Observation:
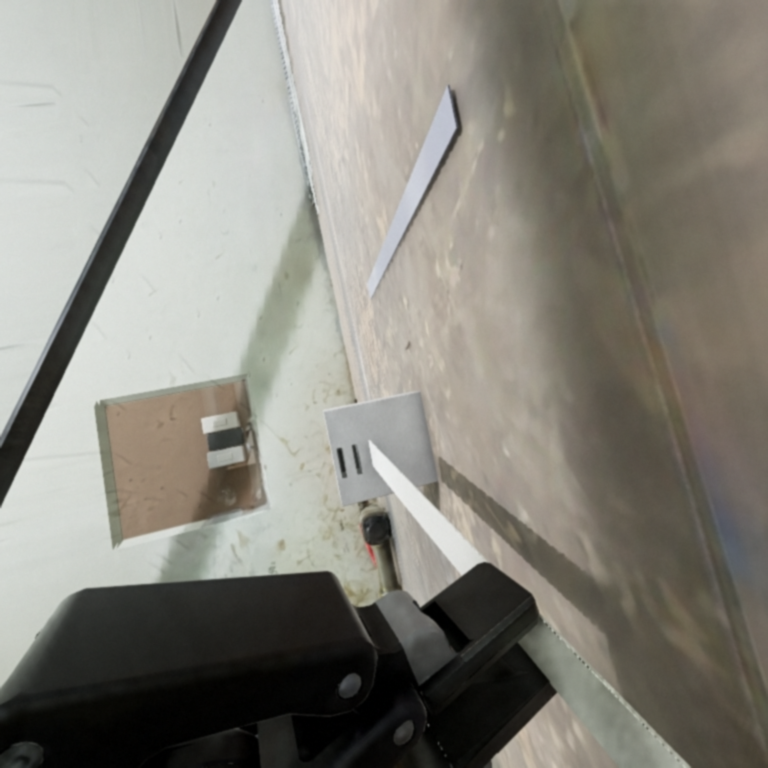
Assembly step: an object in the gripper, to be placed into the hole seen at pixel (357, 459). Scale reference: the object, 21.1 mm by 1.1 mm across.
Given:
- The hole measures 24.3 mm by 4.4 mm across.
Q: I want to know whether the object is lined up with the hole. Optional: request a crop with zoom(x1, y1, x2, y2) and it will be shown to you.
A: zoom(330, 420, 430, 520)
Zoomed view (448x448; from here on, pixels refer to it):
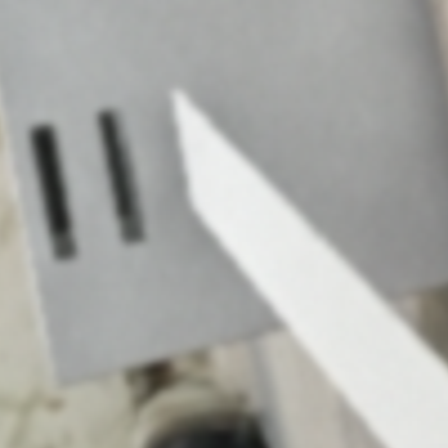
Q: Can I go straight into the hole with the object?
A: Not yet. Tilt the object's back end 6.9 deg to the left and 8.8 deg toward the top of the picture, pivoting on its leading end. Shift the object 8.3 mm to the left and 7.8 mm toward the bottom of the picture. Then slide it straight in.
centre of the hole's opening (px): (122, 176)
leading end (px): (185, 148)
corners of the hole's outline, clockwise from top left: (97, 112), (121, 107), (147, 239), (123, 245)
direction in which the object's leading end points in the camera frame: [-0.30, -0.11, 0.95]
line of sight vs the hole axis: 11.5 deg
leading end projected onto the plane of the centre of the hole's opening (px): (168, 131)
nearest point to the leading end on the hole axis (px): (136, 197)
